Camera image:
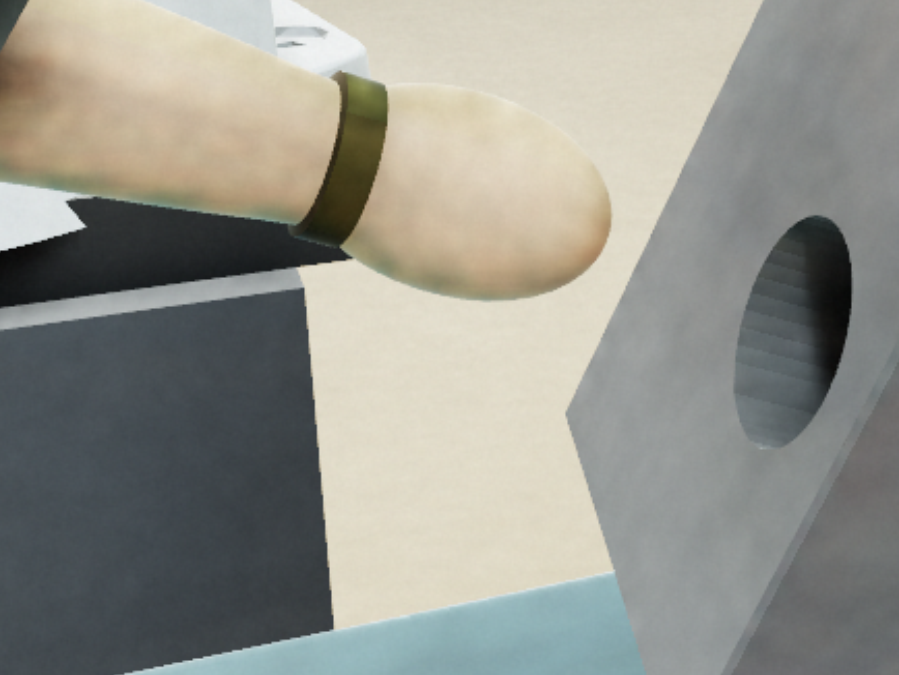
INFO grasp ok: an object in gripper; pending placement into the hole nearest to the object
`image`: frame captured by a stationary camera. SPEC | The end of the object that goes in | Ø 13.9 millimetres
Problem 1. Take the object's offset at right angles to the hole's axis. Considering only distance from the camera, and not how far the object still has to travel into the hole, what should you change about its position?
Move it closer to the camera
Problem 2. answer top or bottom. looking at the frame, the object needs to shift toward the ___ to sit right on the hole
bottom
